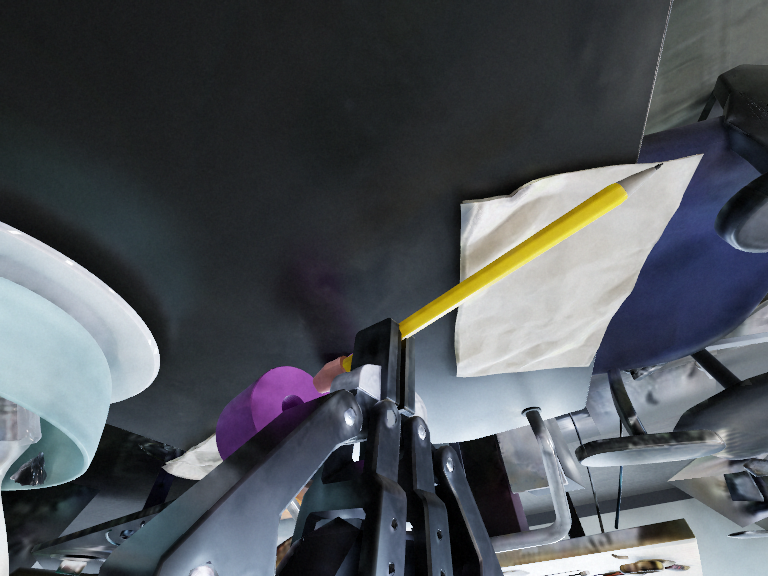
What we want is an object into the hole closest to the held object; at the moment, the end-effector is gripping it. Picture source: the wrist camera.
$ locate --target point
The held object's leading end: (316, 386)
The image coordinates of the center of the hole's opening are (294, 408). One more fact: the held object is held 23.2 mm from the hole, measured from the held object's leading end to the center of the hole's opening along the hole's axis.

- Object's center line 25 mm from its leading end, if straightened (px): (348, 364)

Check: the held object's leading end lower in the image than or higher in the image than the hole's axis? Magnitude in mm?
3 mm higher

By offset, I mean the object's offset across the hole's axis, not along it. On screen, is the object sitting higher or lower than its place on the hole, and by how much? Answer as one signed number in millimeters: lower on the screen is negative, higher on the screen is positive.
+3 mm
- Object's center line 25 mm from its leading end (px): (352, 363)

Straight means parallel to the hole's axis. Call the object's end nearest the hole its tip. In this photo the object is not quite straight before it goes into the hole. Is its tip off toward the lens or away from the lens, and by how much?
Toward the lens, 7°

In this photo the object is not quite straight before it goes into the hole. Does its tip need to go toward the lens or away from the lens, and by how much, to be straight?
Away from the lens, 7°
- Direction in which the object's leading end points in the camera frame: [-0.76, 0.55, 0.36]
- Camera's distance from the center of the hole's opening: 19.2 cm
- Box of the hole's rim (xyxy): [281, 394, 305, 422]
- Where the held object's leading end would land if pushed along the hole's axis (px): (290, 404)
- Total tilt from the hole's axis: 7°
